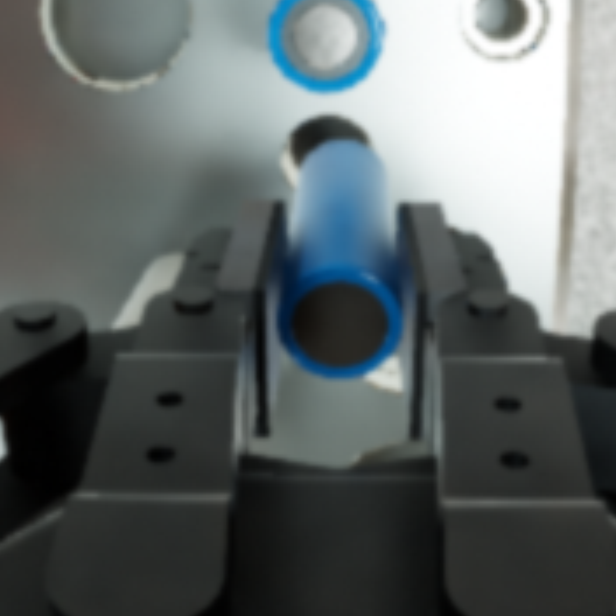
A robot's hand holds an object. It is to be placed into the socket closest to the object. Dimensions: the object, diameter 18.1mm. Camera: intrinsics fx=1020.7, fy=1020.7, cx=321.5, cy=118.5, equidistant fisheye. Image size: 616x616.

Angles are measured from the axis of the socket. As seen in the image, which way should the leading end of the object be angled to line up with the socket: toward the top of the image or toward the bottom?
bottom
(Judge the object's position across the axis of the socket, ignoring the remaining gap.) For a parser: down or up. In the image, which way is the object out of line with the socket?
down
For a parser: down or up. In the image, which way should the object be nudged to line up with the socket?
up
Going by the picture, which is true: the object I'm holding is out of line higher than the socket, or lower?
lower
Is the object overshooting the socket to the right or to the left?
right
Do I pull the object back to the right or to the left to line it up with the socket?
left
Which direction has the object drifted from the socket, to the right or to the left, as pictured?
It has drifted to the right.
